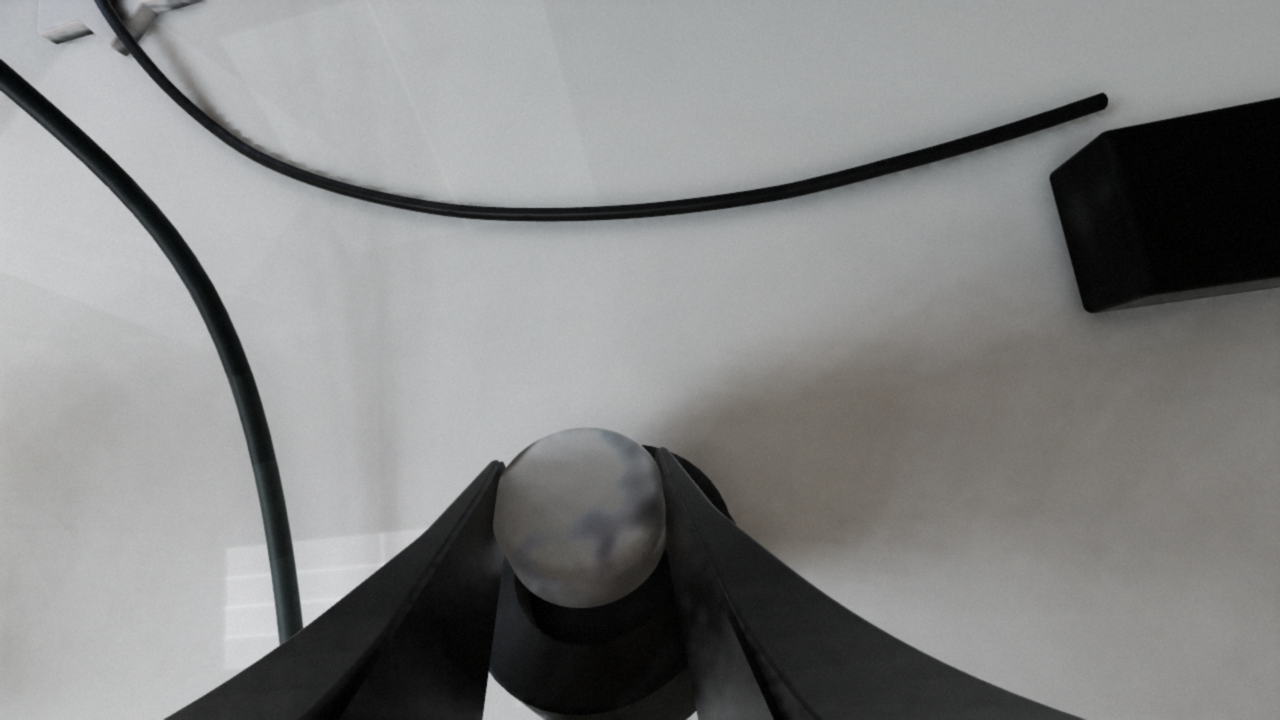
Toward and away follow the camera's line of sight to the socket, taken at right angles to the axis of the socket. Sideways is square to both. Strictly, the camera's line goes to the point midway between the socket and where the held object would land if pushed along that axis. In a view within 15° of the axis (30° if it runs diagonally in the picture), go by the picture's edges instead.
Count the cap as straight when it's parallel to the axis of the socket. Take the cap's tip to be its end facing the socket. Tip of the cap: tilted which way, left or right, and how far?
8.5° to the left

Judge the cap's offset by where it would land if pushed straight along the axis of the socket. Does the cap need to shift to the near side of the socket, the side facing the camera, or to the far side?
near

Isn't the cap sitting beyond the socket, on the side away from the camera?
Yes

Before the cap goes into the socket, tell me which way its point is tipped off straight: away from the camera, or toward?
Away

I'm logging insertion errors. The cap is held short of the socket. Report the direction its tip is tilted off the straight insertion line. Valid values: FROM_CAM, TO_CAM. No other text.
FROM_CAM

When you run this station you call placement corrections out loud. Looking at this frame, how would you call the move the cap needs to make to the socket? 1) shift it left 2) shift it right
1

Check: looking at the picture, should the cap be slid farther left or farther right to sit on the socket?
Farther left

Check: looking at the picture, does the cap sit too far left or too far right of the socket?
Too far right
